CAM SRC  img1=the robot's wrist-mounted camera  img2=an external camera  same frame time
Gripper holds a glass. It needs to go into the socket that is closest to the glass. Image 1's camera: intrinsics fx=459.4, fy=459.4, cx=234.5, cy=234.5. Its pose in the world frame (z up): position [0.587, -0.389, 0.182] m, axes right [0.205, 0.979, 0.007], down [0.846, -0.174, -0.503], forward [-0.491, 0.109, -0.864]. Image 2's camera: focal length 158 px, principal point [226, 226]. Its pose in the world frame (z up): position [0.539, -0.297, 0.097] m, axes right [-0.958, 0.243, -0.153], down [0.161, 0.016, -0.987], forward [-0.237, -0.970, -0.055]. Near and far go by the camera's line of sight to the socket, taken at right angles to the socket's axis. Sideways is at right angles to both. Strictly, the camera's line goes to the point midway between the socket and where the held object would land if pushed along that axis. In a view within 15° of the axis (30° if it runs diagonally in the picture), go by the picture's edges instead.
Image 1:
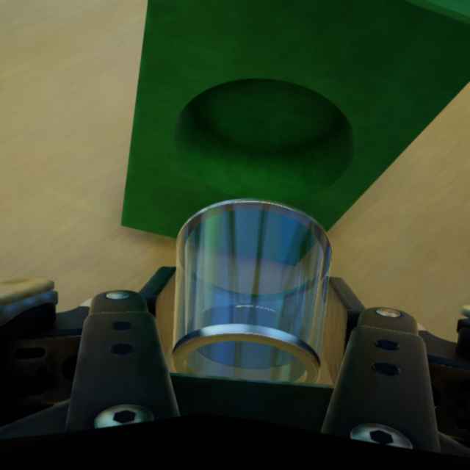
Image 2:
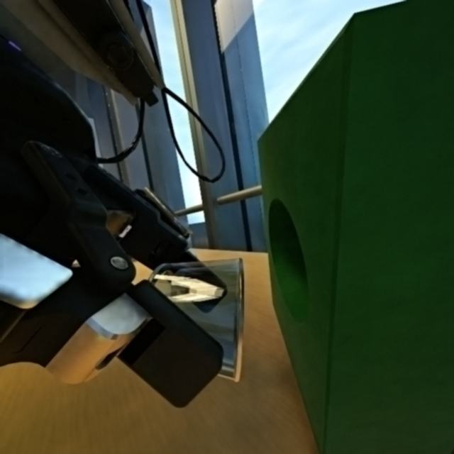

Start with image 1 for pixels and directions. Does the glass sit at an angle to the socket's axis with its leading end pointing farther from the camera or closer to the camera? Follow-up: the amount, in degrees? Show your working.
If it were straight, the glass would be seen about 62° from end-on
It's seen about 50° from end-on
Its tail end leans 62 - 50 = 12° closer to the camera, so its leading end points farther from the camera
Final answer: 12 degrees farther

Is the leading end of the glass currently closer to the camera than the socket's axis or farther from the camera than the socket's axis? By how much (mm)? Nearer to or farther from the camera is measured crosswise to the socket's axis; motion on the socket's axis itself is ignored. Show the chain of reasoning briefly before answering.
Image 1: leading end at [253, 254], socket at [262, 150]
Image 2: leading end at [239, 310], socket at [282, 256]
Let g be the gap along the axis, d the offset away from image 1's camera, and s the offset to the right in image 1
s ≈ 0.7 mm
In image 1 it looks 32.8 mm out along the axis: 0.76 g + 0.65 d = 32.8
In image 2 it looks 22.4 mm across the axis (down is positive): 0.96 d + 0.29 s = 22.4
Solving: g = 23.4 mm, d = 23.1 mm
Final answer: 23.1 mm farther

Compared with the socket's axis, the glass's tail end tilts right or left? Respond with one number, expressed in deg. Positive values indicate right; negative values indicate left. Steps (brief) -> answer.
Leading end at [253, 254]
30 mm back along its center line: [247, 337]
If it were straight, that would be at [243, 346]
The difference has a component of 2.6 px right
At about 3.56 px/mm, that's 2.6 / 3.56 = 0.7 mm
Its tail end leans asin(0.7 / 30) = 1° that way, so its leading end points left
Final answer: +1

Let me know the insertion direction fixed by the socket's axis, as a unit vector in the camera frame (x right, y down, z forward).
[0.11, -0.86, 0.50]

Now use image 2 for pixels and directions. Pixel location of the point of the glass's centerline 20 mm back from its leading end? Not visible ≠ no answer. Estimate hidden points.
[198, 306]

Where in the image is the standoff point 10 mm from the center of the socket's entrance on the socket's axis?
[260, 259]

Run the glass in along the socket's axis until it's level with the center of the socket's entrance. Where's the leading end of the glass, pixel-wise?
[289, 305]

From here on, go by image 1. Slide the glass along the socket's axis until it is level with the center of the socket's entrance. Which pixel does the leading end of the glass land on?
[259, 194]

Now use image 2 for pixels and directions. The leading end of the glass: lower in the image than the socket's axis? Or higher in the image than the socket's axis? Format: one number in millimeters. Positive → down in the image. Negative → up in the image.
+21.3

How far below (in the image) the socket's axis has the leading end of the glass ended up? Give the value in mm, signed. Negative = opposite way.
+21.3

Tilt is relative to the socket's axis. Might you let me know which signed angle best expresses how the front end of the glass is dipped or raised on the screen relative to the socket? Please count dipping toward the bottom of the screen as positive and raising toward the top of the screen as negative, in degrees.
+10°

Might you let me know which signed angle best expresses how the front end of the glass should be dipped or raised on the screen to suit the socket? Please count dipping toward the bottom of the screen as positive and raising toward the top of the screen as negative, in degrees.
-10°
